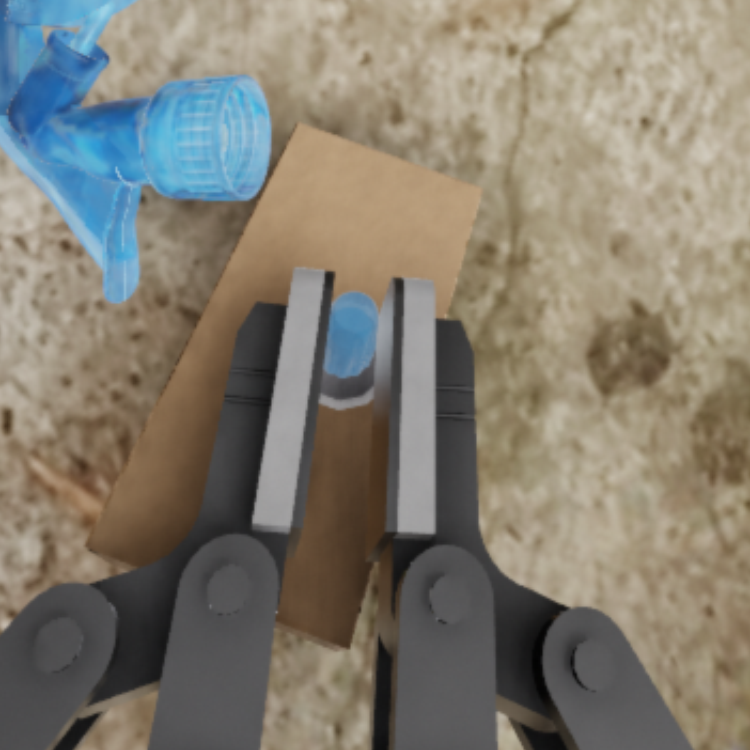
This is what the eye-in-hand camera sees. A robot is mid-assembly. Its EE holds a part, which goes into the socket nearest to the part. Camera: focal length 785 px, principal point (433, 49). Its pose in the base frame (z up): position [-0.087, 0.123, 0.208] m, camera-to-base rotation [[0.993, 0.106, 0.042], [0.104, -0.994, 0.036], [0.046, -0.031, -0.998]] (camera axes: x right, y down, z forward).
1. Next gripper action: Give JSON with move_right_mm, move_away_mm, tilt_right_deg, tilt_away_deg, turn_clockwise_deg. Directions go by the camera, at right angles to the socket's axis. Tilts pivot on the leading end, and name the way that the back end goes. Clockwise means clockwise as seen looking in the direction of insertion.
{"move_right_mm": 0.0, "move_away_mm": 0.3, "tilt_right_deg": 0, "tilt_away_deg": -5, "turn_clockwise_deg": 0}
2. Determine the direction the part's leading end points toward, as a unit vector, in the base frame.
[-0.09, -0.65, -0.75]
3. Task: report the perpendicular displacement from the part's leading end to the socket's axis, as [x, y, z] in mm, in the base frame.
[0.1, 0.2, -0.2]
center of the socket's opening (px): (343, 352)
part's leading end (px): (344, 348)
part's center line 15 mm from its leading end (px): (353, 316)
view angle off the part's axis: 22°
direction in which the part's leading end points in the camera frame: [-0.19, 0.66, 0.73]
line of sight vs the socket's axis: 17°
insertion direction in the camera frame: [-0.17, 0.60, 0.78]
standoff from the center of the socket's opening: 0.33 cm
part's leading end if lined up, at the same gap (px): (345, 347)
